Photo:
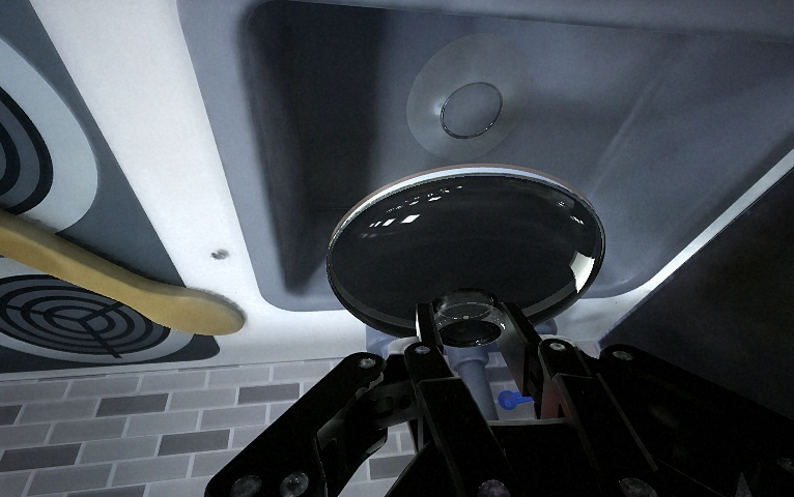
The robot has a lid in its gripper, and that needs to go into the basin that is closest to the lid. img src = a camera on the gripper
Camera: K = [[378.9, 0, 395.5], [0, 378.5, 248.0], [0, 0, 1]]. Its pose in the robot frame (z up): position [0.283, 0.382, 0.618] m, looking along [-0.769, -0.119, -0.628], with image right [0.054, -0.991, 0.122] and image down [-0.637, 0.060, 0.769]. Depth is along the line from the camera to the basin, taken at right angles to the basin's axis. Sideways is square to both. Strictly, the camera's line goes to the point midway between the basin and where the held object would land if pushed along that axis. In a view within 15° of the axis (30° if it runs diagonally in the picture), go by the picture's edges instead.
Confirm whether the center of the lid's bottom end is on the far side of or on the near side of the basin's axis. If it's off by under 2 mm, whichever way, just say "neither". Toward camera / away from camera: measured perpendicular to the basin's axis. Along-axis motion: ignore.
far side

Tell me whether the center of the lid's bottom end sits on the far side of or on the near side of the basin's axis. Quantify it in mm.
far side, 5 mm

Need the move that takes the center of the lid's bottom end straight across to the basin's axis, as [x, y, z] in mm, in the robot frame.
[19.2, -28.9, 0.0]

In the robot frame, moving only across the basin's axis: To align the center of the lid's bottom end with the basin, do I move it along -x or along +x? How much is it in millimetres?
+x, 19 mm

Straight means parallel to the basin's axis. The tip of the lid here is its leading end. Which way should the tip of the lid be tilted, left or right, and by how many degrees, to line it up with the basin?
Left, 7 degrees

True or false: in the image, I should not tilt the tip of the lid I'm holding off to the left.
False

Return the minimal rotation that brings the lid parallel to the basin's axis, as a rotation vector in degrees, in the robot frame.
[7, 2, 0]

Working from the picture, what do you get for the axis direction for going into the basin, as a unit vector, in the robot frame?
[0.00, 0.00, -1.00]
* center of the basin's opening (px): (514,202)
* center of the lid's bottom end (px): (459,265)
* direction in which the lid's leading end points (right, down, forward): [-0.01, -0.79, 0.61]
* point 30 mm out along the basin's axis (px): (537,250)
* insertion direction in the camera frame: [-0.12, -0.77, 0.63]
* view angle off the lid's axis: 56°
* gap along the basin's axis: 21 mm
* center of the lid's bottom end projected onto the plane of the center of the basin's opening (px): (449,232)
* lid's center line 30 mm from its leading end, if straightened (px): (475,321)
